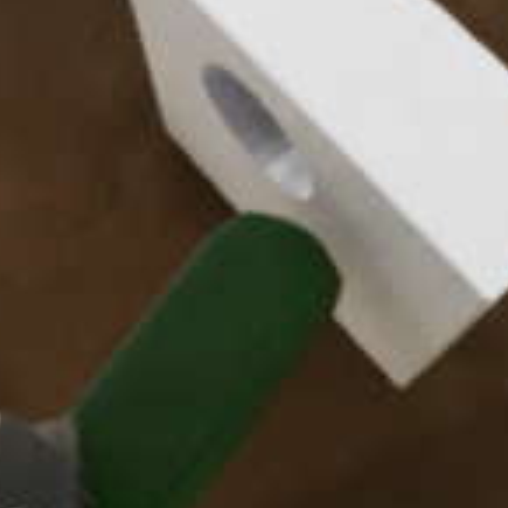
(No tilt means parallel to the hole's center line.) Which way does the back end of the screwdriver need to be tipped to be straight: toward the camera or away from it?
The back end needs to be tipped away from the camera.
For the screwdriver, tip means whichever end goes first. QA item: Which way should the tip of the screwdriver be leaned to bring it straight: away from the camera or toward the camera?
The tip should be leaned 11.2° toward the camera.
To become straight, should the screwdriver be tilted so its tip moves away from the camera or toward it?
It should be tilted so its tip moves toward the camera.
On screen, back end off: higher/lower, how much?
Lower, 11.1°
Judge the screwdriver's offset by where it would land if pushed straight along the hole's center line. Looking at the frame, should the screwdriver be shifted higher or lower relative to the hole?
Higher
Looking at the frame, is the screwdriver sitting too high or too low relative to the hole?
Too low
